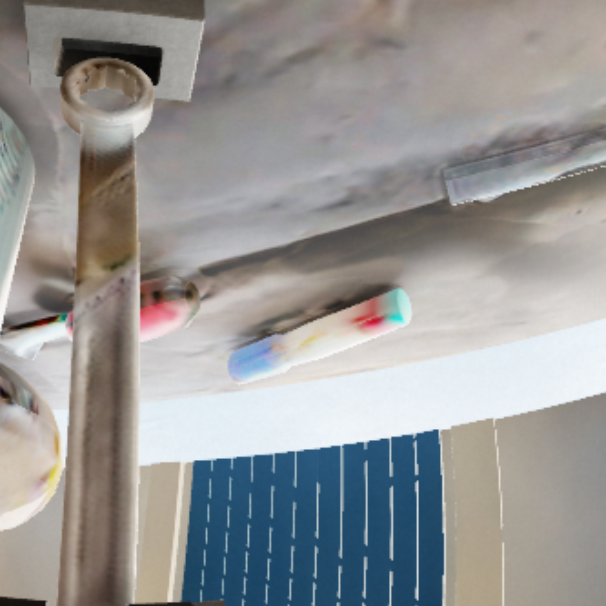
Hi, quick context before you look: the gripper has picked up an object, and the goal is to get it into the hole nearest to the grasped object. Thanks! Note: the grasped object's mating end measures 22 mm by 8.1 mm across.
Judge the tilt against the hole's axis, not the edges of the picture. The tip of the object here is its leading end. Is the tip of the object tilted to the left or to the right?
The tip is tilted to the left.
